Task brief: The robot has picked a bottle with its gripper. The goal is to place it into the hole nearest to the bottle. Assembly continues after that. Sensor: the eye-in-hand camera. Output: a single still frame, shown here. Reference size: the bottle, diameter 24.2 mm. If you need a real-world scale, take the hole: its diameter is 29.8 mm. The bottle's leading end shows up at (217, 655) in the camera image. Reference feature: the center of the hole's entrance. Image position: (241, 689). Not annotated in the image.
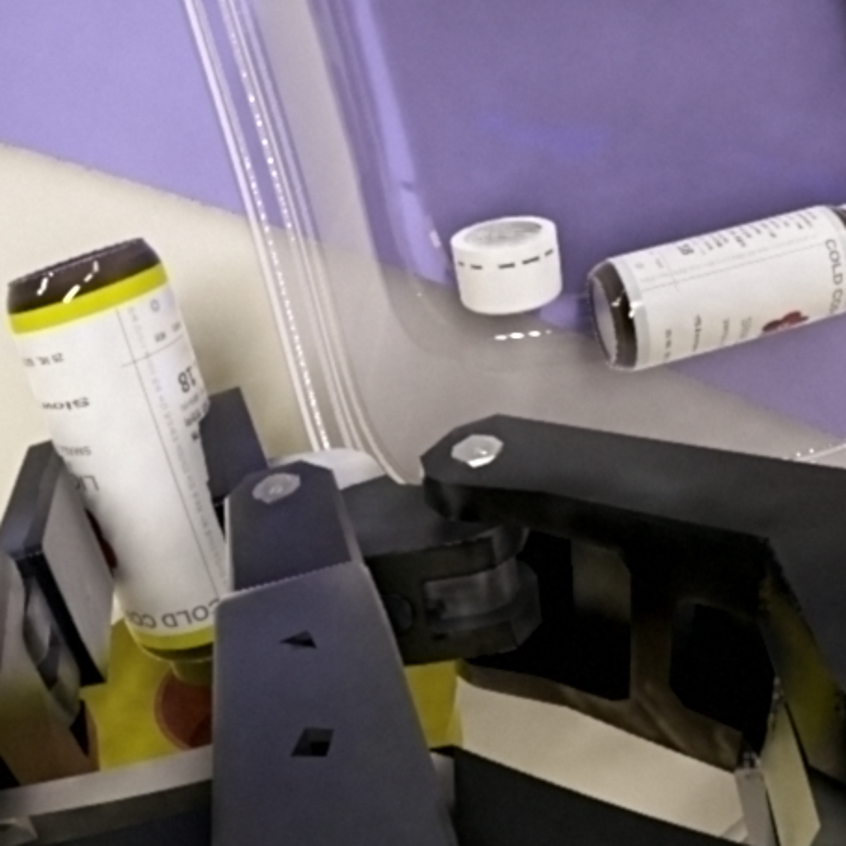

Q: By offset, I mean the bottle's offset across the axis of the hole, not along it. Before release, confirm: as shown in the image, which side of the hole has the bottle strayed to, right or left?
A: Left
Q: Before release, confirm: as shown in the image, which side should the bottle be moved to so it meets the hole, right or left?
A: Right
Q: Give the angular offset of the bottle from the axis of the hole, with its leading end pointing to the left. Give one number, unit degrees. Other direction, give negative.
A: -1
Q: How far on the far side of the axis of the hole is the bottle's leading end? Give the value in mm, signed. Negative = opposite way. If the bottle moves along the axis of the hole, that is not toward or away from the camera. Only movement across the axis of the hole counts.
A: -0.3
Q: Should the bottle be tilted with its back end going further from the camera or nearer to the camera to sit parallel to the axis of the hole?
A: nearer
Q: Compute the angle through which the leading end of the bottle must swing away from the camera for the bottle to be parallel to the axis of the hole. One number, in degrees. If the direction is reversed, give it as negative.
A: +8
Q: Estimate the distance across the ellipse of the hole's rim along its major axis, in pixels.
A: 167 px
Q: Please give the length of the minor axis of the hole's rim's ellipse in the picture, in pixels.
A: 114 px
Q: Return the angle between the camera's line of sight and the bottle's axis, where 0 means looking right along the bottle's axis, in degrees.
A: 56°
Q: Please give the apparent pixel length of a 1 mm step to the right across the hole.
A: 5.6
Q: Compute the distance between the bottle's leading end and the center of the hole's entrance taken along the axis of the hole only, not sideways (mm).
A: 10.0 mm
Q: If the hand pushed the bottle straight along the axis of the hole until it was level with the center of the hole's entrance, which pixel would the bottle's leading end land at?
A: (232, 693)
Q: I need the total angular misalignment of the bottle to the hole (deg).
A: 8°
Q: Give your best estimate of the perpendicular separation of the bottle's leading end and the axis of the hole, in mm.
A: 1.8 mm
